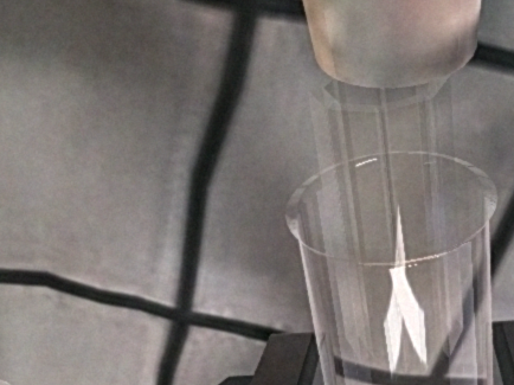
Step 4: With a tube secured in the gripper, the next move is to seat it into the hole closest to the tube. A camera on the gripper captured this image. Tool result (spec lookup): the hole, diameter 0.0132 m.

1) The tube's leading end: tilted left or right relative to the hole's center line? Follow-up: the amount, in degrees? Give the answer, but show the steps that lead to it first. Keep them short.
Leading end at [378, 82]
30 mm back along its center line: [404, 337]
If it were straight, that would be at [397, 322]
The difference has a component of 5.7 px right
At about 8.96 px/mm, that's 5.7 / 8.96 = 0.6 mm
Its back end leans asin(0.6 / 30) = 1° that way, so its leading end points left
Answer: 1° left

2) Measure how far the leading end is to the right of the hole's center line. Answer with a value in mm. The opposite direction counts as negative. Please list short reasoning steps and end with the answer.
Leading end at [378, 82], hole at [395, 51]
Gap along the axis ≈ 1.4 mm
Pushed straight in, it lands at [377, 68]
Its miss has a component of 19.3 px left
Scale that way ≈ 10.99 px/mm
Offset = 19.3 / 10.99 = 1.8 mm
Answer: -1.8

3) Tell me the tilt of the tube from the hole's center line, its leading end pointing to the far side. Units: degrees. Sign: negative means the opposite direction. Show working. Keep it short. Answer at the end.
Leading end at [378, 82]
30 mm back along its center line: [404, 337]
If it were straight, that would be at [397, 322]
The difference has a component of 16.0 px to the near side
At about 6.21 px/mm, that's 16.0 / 6.21 = 2.6 mm
Its back end leans asin(2.6 / 30) = 5° that way, so its leading end points to the far side
Answer: 5

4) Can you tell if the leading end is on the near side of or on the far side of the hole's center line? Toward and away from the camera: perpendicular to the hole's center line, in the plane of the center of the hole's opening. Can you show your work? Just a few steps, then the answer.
Leading end at [378, 82], hole at [395, 51]
Gap along the axis ≈ 1.4 mm
Pushed straight in, it lands at [377, 68]
Its miss has a component of 15.6 px to the near side
Scale that way ≈ 5.0 px/mm
Offset = 15.6 / 5.0 = 3.1 mm
Answer: Near side
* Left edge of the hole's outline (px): [323, 57]
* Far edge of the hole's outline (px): [392, 20]
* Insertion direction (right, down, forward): [-0.09, -0.76, -0.64]
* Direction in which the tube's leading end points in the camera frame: [-0.11, -0.81, -0.57]
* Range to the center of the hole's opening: 8.3 cm
